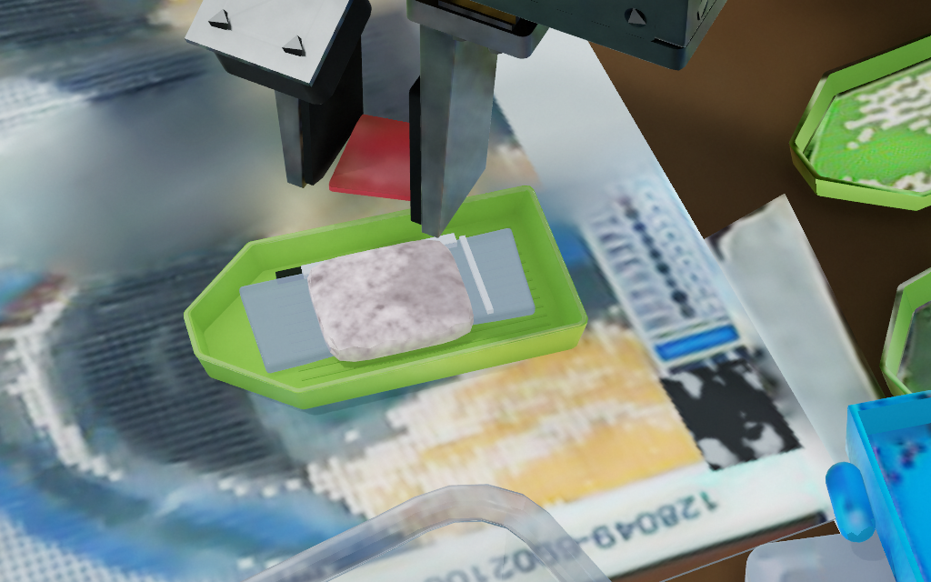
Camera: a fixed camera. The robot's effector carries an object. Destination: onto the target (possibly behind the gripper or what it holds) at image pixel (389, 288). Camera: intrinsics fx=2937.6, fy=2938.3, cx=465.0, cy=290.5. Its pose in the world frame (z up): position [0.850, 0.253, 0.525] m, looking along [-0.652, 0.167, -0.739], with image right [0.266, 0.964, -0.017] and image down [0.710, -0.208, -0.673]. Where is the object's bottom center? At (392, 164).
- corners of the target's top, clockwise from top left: (308, 260), (440, 232), (471, 316), (336, 345)
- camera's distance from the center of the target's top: 69.6 cm
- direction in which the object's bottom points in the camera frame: [-0.01, 0.67, 0.74]
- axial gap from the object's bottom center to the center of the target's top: 50.0 mm
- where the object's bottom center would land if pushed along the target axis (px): (400, 314)
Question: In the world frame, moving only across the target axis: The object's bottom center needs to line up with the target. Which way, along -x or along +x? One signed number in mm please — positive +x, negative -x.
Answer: -8.7
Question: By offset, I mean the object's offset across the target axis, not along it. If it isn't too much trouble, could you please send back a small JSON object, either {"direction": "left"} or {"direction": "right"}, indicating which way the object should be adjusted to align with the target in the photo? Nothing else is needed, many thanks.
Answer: {"direction": "left"}
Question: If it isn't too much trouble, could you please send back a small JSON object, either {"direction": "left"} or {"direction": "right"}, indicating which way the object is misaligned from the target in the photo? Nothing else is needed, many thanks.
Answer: {"direction": "right"}
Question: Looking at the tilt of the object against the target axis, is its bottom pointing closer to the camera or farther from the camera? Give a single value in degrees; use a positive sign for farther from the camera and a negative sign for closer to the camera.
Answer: 0
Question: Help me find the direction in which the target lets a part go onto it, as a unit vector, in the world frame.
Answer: [0.00, 0.00, -1.00]
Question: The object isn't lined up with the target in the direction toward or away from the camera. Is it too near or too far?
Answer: Too near
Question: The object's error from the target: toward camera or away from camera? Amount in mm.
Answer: Toward camera, 8.4 mm.
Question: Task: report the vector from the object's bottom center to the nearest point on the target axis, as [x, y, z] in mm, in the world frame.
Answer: [-8.7, -0.3, 0.0]
